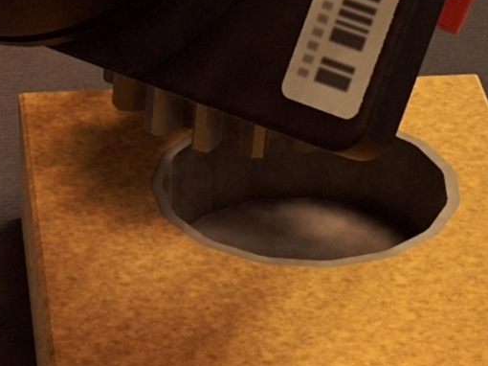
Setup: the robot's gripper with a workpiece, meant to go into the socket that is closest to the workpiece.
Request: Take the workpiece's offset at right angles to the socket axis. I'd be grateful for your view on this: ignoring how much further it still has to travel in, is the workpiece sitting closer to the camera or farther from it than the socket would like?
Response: farther
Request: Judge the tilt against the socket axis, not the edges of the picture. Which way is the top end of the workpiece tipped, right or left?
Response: It's tipped right.
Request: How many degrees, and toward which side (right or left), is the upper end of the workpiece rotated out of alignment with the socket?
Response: 3.4° to the right
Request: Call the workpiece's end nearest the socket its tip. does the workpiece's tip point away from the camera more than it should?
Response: yes
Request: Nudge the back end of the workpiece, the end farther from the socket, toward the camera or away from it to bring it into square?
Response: Away from it
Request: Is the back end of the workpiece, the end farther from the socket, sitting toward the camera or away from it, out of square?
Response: Toward the camera
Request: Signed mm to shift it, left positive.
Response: -10.5 mm
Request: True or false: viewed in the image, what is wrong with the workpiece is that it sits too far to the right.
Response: False
